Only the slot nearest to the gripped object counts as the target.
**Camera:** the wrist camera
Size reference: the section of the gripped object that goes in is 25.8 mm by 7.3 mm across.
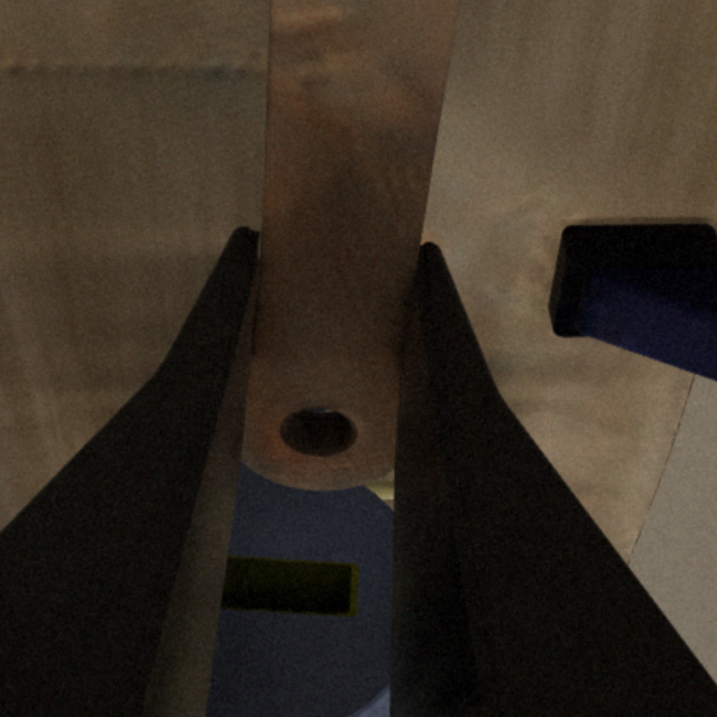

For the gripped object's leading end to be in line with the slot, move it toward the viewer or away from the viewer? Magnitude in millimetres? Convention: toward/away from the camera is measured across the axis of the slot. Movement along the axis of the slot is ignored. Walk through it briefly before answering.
Leading end at [314, 470], slot at [268, 584]
Gap along the axis ≈ 41.7 mm
Pushed straight in, it lands at [301, 621]
Its miss has a component of 35.6 px toward the viewer
Scale that way ≈ 5.44 px/mm
Offset = 35.6 / 5.44 = 6.5 mm
So: away, 6.5 mm
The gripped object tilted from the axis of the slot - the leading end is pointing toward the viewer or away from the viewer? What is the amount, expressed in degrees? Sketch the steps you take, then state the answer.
If it were straight, the gripped object would be seen about 36° from end-on
It's seen about 37° from end-on
Its back end leans 37 - 36 = 1° away from the viewer, so its leading end points toward the viewer
So: toward, 1°
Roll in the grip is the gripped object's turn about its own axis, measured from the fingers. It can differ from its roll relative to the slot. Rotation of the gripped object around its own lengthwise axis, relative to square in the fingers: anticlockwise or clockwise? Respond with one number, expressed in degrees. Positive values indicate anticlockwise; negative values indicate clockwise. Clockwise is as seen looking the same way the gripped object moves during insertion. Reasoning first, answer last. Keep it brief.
Across its leading end, its midline runs from [272, 467] to [356, 473]
Square in the fingers, that would run from [272, 467] to [356, 473]
So it's rolled about 0°
So: 0
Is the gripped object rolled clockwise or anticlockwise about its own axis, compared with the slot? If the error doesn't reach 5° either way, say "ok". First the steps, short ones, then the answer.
Across its leading end, its midline runs from [272, 467] to [356, 473]
Matched to the slot, that would run from [272, 467] to [356, 474]
So it's rolled about 0°
So: ok
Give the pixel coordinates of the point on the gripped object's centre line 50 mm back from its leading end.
[344, 197]
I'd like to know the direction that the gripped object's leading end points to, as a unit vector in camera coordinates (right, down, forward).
[-0.11, 0.72, 0.69]
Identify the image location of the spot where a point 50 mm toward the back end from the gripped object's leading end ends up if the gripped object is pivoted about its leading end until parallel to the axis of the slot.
[337, 200]
